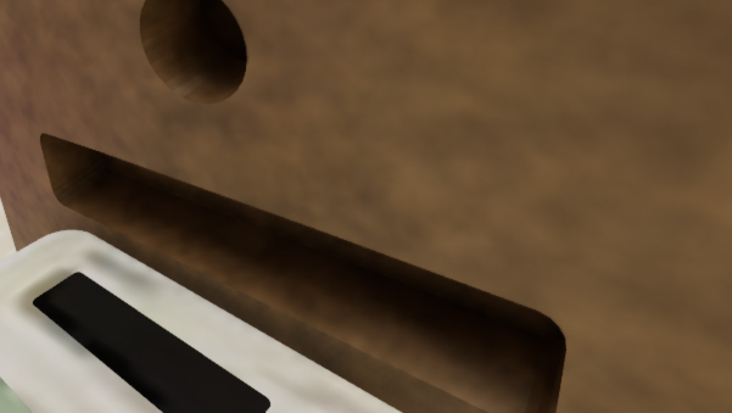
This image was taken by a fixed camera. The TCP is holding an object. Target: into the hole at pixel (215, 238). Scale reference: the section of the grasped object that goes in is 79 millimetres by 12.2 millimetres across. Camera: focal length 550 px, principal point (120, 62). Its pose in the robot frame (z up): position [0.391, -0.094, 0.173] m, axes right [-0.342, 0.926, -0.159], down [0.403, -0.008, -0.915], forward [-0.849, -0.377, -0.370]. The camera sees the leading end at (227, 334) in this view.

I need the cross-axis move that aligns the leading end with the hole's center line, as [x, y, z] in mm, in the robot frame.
[-1.3, -3.1, 14.2]
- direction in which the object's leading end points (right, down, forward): [0.74, -0.28, 0.62]
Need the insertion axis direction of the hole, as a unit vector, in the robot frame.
[-0.92, 0.39, 0.00]
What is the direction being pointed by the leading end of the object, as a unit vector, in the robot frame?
[-0.89, 0.45, -0.09]
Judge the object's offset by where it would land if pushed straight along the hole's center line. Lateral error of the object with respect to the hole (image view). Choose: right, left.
Right
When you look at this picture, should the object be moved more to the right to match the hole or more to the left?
left
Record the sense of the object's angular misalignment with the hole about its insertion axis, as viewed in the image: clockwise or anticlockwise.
anticlockwise
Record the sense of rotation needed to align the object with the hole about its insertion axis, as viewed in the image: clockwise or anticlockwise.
clockwise
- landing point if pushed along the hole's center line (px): (241, 317)
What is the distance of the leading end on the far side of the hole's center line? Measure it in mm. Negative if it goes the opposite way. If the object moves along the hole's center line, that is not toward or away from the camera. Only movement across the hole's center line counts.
+10
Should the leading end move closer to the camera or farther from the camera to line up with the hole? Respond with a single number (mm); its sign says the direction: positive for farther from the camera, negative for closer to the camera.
-10
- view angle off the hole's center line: 54°
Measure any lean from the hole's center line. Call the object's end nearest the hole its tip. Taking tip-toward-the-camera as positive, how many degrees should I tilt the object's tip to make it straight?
2 degrees
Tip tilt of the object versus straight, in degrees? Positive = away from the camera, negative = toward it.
+2°
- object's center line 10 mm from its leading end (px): (184, 374)
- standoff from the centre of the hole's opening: 4 mm
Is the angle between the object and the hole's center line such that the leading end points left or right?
right
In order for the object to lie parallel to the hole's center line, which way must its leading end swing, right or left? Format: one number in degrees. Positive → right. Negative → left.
-6
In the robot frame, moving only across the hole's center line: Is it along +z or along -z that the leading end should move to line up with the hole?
+z
